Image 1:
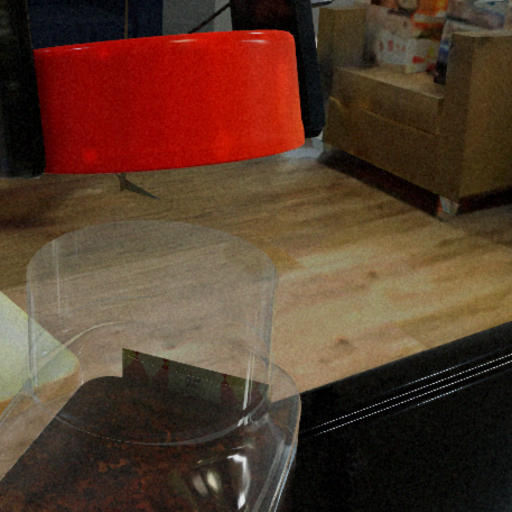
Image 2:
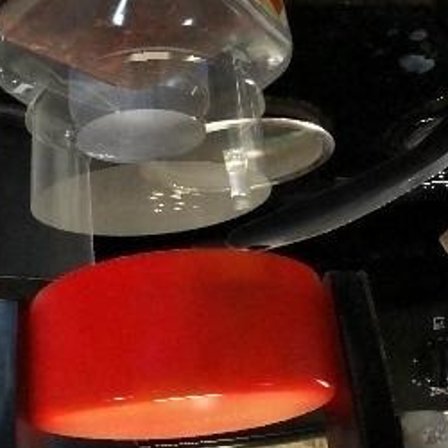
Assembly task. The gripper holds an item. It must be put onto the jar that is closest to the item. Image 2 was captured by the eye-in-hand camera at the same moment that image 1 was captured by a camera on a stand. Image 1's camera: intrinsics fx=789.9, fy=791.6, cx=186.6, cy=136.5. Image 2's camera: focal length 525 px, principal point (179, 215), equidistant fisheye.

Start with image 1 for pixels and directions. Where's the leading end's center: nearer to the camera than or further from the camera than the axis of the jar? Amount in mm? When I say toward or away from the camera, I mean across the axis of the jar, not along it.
4.7 mm further

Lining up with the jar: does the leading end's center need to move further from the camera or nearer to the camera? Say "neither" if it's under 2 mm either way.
Nearer

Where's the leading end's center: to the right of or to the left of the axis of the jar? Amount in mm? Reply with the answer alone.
1.2 mm right

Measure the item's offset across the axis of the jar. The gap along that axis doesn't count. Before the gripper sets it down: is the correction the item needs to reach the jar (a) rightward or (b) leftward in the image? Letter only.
b

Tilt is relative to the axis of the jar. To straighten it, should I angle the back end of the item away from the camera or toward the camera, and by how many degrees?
Toward the camera, 12.4 degrees

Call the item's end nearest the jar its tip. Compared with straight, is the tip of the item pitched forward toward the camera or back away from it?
The tip is pitched forward toward the camera.

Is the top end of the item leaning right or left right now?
Left

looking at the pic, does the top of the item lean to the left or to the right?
left
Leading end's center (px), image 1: (164, 156)
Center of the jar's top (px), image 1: (154, 268)
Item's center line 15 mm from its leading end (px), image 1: (157, 80)
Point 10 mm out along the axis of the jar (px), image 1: (156, 222)
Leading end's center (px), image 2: (176, 308)
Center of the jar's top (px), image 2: (151, 207)
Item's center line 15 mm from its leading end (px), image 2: (182, 384)
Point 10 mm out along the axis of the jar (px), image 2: (155, 253)
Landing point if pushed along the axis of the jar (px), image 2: (167, 200)
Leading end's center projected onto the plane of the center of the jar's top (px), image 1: (160, 257)
